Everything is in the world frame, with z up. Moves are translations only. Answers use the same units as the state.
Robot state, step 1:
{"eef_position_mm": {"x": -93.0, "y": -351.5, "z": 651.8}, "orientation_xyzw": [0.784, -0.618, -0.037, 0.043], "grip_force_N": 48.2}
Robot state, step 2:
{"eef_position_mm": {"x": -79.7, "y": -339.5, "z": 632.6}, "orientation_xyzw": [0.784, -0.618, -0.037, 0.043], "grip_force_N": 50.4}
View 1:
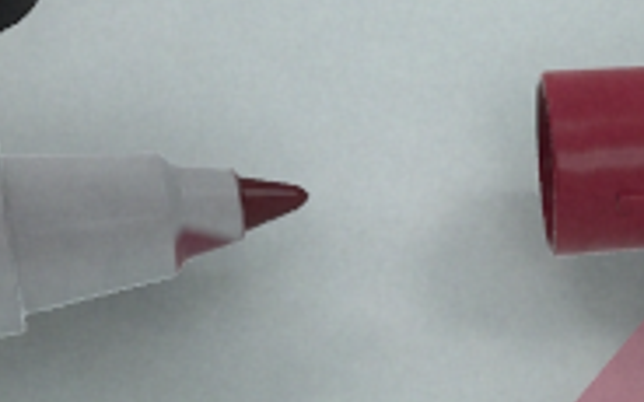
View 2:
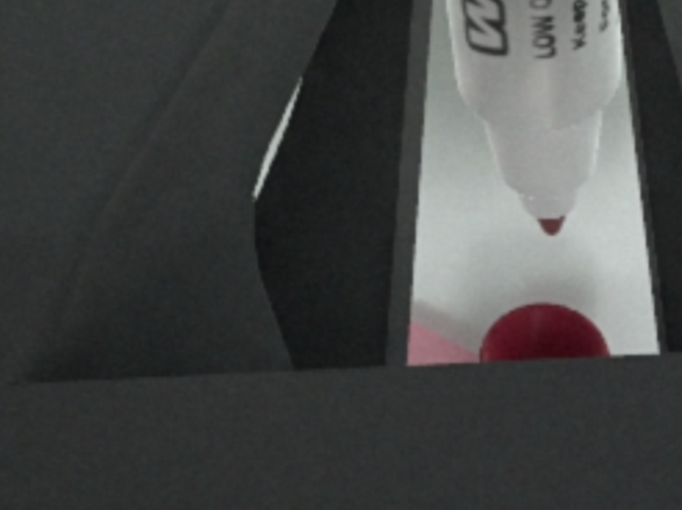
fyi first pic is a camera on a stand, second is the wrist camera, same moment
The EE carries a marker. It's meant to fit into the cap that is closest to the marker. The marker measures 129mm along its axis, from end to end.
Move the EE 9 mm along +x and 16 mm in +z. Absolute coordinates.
{"x": -70.7, "y": -339.5, "z": 648.6}

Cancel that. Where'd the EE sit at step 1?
{"x": -93.0, "y": -351.5, "z": 651.8}

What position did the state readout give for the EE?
{"x": -79.7, "y": -339.5, "z": 632.6}
